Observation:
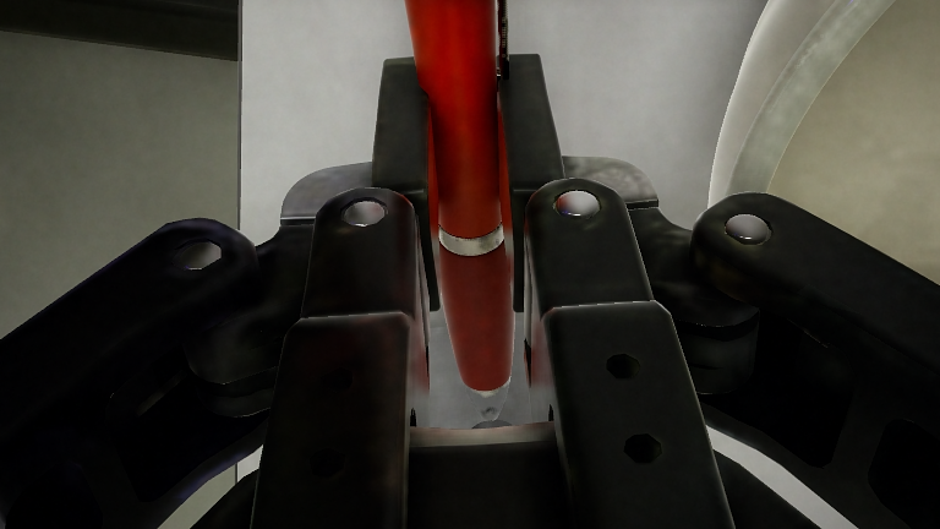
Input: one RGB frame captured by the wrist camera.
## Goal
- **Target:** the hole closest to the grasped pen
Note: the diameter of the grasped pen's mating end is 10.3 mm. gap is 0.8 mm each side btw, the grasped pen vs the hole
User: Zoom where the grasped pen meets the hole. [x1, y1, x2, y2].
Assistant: [390, 230, 640, 480]
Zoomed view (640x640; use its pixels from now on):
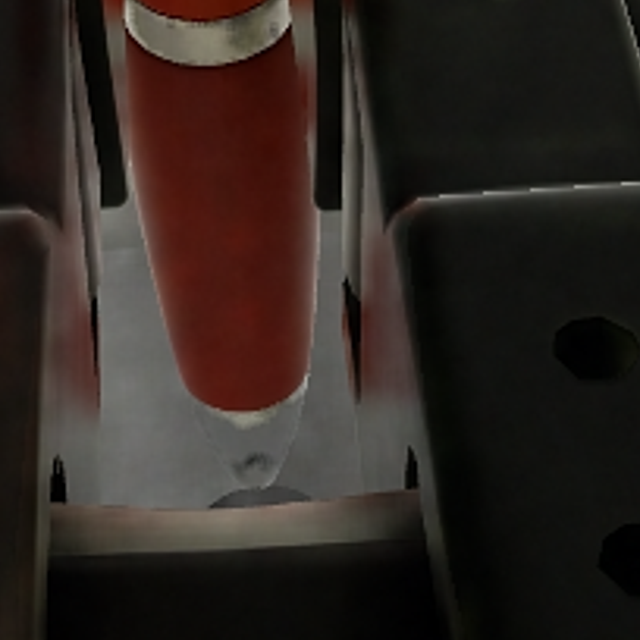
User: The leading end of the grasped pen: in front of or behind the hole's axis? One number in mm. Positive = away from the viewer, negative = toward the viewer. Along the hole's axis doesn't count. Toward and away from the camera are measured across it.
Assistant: 0
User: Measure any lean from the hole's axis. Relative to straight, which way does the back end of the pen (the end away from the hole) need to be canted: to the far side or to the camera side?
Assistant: Far side
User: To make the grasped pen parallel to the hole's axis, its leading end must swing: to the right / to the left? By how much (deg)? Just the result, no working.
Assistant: Right, 1°
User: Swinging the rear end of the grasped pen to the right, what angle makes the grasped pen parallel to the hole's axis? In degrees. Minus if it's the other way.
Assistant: -1
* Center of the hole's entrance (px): (262, 540)
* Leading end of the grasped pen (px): (255, 476)
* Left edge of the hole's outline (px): (191, 549)
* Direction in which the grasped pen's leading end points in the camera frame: [0.07, 0.72, 0.69]
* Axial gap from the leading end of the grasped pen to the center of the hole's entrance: 8 mm
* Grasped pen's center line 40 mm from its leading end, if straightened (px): (208, 100)
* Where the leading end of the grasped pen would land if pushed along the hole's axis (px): (262, 536)
